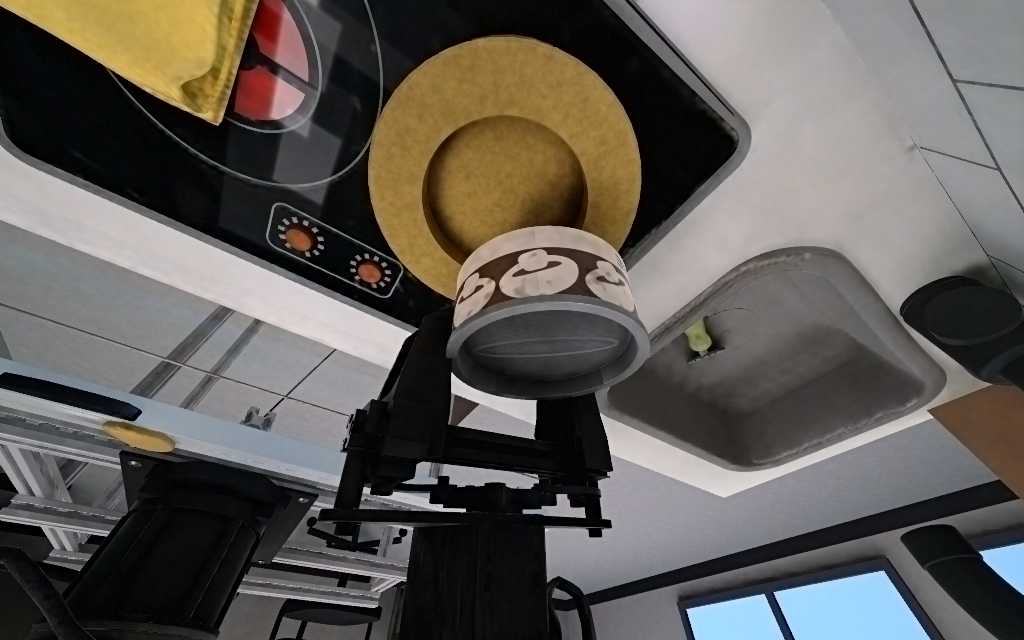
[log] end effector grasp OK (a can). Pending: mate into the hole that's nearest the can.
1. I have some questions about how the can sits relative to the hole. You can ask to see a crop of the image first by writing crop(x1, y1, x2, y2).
crop(270, 40, 740, 510)
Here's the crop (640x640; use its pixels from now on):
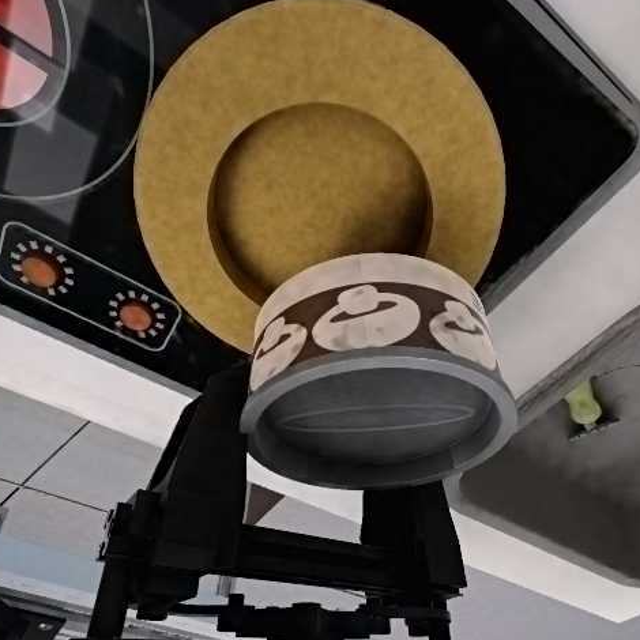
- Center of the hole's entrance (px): [320, 230]
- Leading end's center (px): [368, 342]
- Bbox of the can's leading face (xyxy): [254, 252, 484, 402]
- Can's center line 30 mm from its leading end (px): [375, 436]
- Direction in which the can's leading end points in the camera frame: [-0.01, -0.82, 0.57]

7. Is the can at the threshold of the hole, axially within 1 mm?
No
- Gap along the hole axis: 24.9 mm
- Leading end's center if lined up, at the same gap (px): [318, 271]
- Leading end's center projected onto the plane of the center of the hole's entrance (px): [363, 296]

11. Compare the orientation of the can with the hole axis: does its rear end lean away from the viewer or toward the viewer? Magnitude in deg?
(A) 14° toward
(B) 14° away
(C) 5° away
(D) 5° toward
B

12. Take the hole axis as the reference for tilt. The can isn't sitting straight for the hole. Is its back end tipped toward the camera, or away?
Away

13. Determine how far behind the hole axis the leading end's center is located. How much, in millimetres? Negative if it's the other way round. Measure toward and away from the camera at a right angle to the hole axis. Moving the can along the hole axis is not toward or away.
22.6

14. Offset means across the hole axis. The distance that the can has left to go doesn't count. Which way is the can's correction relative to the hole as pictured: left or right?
Left

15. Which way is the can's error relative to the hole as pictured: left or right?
Right
